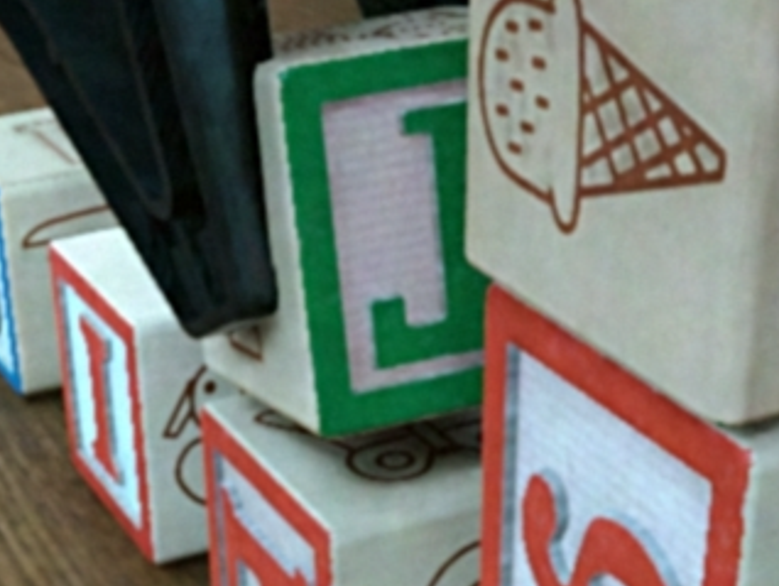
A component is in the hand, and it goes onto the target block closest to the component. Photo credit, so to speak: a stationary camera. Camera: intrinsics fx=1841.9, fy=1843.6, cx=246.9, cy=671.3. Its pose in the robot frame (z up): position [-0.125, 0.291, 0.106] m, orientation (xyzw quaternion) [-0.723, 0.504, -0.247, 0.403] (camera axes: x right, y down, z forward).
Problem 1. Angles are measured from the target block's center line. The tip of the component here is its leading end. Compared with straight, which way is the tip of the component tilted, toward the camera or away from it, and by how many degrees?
Toward the camera, 10°
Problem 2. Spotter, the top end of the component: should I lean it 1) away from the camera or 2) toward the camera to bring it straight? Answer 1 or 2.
2
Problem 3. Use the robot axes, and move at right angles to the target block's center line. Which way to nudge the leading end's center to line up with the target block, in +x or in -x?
+x
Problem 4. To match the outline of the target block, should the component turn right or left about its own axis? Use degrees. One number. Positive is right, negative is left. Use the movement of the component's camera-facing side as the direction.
3
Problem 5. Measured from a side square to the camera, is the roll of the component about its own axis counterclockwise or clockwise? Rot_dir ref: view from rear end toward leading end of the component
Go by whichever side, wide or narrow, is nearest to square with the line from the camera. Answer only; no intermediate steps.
Counterclockwise
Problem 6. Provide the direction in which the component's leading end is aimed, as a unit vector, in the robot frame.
[-0.14, -0.14, -0.98]
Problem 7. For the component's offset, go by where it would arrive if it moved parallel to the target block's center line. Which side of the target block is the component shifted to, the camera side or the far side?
The camera side, 0.8 mm.
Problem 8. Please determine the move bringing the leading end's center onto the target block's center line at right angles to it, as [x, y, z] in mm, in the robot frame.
[0.7, 0.5, 0.0]
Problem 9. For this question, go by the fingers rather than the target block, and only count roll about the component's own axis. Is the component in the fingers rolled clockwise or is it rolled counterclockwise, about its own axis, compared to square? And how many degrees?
Clockwise, 6 deg
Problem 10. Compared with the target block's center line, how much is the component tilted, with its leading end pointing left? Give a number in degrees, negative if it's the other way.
-5
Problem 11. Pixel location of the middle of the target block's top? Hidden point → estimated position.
(406, 424)
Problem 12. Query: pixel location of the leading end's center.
(409, 375)
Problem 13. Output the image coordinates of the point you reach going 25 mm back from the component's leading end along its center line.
(381, 89)
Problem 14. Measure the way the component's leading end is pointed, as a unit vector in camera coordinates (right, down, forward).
[0.13, 0.91, 0.39]
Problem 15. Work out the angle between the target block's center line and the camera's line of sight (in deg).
64 deg
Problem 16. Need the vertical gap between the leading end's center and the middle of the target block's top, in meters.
0.0054 m
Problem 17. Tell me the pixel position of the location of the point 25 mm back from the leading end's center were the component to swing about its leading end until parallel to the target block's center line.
(408, 98)
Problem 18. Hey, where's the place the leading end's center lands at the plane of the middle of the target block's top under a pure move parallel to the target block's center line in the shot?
(409, 428)
